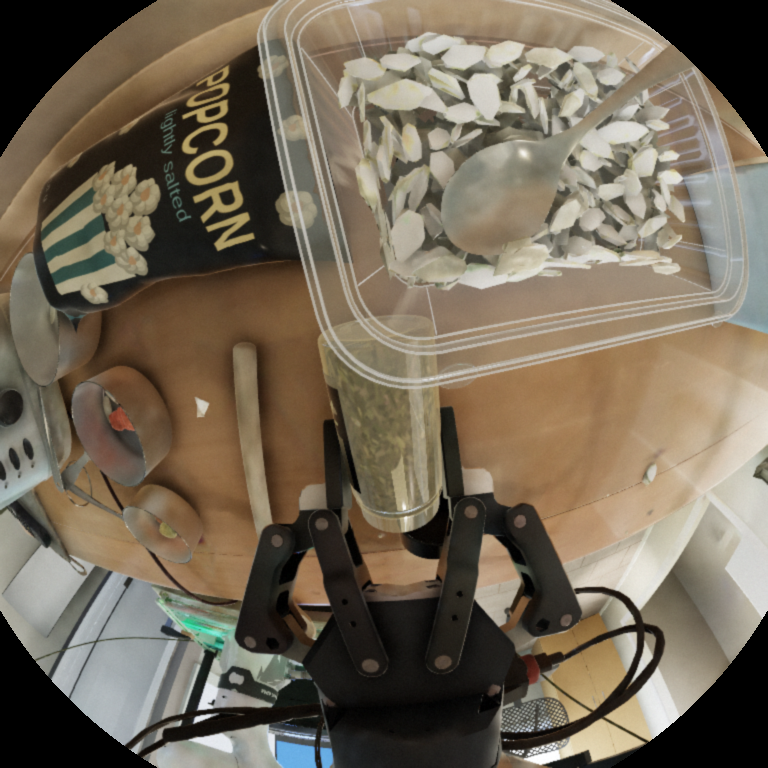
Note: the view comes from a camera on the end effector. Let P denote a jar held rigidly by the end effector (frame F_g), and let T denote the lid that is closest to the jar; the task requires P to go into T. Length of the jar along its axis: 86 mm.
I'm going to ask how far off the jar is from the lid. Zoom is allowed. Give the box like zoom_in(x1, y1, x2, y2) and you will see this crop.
zoom_in(280, 300, 560, 580)
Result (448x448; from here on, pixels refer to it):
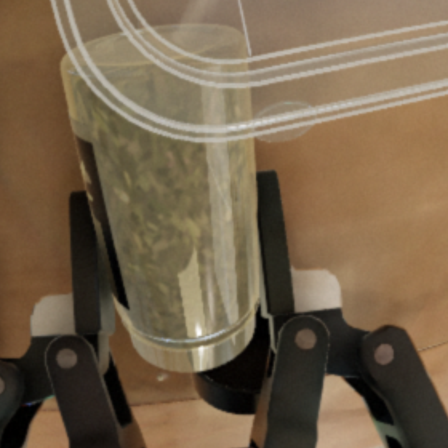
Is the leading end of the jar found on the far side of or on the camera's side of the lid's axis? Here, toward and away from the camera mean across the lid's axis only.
Camera's side
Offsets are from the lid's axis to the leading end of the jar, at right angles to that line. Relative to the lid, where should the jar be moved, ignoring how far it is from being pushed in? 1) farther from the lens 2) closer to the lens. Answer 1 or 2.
1
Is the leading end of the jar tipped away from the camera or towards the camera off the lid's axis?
Away
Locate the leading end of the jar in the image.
(192, 324)
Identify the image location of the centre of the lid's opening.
(254, 342)
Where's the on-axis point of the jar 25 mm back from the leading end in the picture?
(183, 261)
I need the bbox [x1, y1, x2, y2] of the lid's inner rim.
[191, 302, 317, 389]
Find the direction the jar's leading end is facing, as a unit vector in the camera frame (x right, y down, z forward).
[0.13, 0.91, 0.39]
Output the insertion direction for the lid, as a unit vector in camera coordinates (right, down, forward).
[0.13, 0.94, 0.33]
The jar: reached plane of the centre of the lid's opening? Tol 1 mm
No
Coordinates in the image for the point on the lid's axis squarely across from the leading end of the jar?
(252, 306)
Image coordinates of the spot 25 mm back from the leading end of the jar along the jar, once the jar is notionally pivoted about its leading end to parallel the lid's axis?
(183, 258)
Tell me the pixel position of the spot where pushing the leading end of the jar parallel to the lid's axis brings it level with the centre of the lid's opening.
(197, 360)
